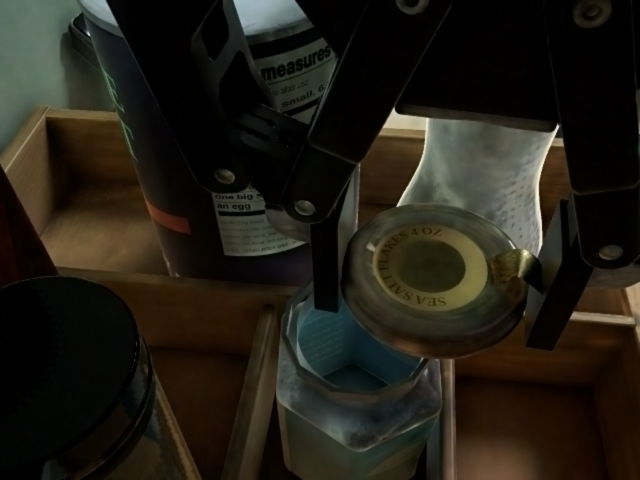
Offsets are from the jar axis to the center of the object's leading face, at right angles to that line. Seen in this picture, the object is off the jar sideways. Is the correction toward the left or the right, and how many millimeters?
Toward the left, 18.1 mm
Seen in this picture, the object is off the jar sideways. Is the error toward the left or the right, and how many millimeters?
Toward the right, 18.1 mm
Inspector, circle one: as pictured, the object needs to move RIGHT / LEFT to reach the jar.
Left
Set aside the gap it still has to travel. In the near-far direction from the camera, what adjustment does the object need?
Move it nearer the camera.
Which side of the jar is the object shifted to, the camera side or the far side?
The far side, 9.4 mm.
